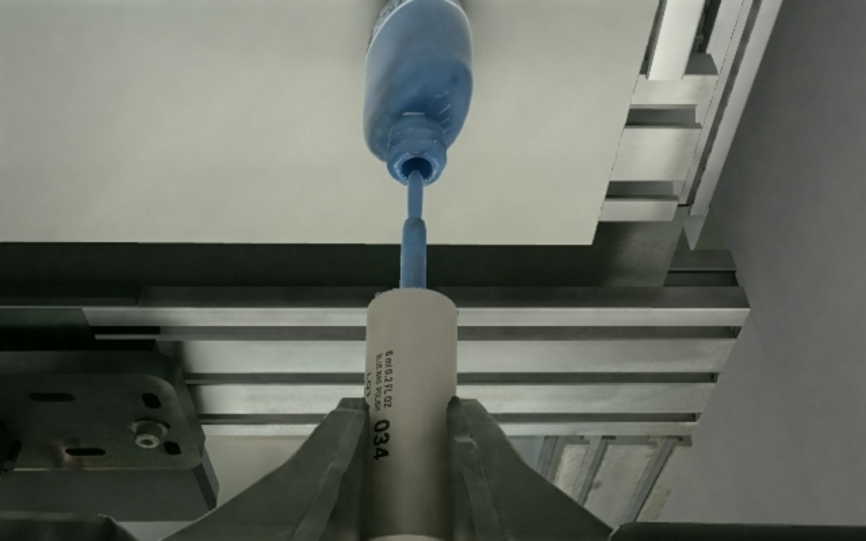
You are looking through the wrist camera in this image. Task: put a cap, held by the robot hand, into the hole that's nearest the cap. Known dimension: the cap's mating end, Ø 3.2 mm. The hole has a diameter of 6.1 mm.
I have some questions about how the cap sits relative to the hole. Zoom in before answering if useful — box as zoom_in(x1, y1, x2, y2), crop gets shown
zoom_in(340, 120, 490, 270)
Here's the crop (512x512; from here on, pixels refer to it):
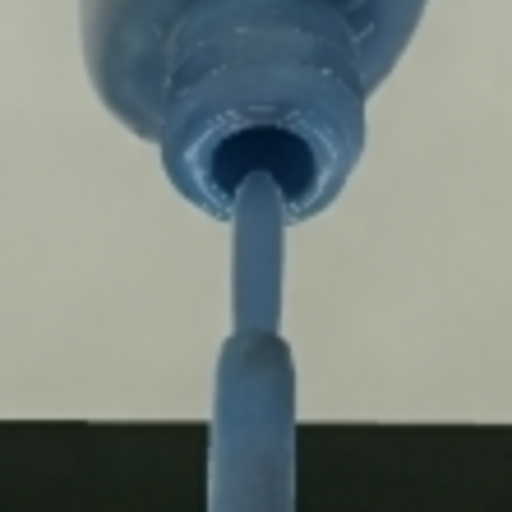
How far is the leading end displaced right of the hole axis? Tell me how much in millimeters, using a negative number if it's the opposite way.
0
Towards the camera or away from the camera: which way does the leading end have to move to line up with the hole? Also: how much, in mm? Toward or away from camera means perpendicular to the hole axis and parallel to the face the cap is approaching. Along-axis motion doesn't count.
0 mm
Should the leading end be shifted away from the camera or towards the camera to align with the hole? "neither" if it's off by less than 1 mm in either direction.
neither
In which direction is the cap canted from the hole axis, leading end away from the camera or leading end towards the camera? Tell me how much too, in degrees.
towards, 7°
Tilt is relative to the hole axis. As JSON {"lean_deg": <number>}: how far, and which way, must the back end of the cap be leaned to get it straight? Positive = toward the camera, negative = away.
{"lean_deg": 7}
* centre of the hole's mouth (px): (263, 167)
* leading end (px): (259, 176)
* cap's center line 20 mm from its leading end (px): (253, 441)
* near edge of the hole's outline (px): (263, 128)
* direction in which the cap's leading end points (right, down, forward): [0.01, -0.82, 0.57]
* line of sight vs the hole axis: 42°
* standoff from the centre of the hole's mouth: 1 mm
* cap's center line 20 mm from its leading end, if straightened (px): (258, 415)
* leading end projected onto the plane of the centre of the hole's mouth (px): (259, 165)
